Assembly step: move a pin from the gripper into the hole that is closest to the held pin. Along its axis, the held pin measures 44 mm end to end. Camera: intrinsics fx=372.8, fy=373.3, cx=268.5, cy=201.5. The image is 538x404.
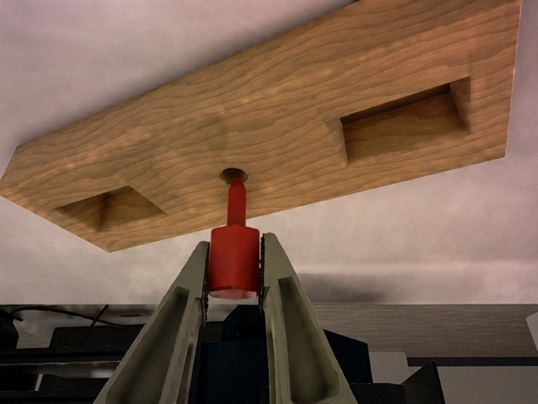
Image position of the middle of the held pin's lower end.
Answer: [237, 179]
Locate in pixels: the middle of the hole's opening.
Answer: [233, 176]
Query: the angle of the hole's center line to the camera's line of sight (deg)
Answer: 53°
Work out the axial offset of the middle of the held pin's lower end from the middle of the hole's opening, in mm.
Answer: 1.2 mm
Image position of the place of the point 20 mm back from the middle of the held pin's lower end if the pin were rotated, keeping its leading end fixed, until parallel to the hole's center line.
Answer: [235, 224]
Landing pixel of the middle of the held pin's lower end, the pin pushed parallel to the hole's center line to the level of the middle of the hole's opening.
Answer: [237, 177]
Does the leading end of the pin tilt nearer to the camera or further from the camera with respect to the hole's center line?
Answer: Nearer
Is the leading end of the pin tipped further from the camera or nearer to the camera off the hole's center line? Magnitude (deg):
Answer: Nearer, 7°
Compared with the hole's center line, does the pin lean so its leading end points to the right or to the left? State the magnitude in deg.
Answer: Left, 1°
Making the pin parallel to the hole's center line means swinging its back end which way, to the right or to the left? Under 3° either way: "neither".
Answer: neither
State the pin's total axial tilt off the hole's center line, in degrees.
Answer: 7°
